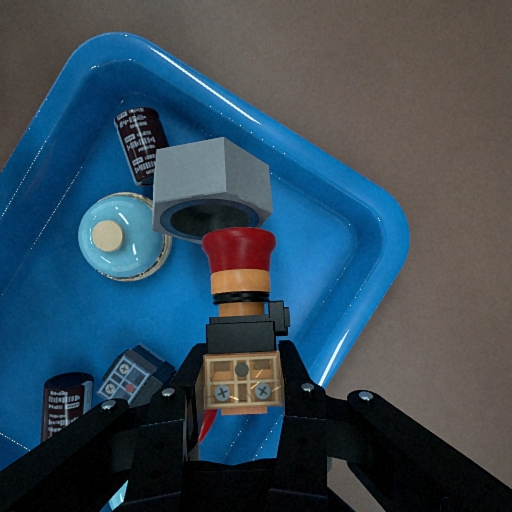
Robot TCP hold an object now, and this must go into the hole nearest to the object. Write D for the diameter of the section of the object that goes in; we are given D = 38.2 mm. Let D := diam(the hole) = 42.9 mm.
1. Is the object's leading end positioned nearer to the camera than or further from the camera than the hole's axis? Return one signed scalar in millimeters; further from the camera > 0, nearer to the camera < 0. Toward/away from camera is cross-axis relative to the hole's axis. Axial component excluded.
-6.9
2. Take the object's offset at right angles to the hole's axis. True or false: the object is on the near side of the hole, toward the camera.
True
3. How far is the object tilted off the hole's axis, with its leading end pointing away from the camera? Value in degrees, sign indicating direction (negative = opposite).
-6
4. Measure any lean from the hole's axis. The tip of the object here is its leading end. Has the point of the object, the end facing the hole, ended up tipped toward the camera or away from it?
Toward the camera
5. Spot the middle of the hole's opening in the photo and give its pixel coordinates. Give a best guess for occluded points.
(210, 222)
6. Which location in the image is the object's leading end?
(238, 235)
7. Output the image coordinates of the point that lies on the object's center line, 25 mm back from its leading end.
(240, 283)
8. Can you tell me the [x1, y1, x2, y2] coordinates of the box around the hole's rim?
[169, 203, 250, 237]
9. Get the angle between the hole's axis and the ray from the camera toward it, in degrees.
65°
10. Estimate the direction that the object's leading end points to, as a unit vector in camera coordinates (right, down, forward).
[-0.05, -0.98, 0.21]
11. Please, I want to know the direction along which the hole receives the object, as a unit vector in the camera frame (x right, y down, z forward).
[-0.07, -0.95, 0.31]
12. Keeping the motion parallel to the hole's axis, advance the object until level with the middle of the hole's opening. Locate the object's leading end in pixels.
(237, 216)
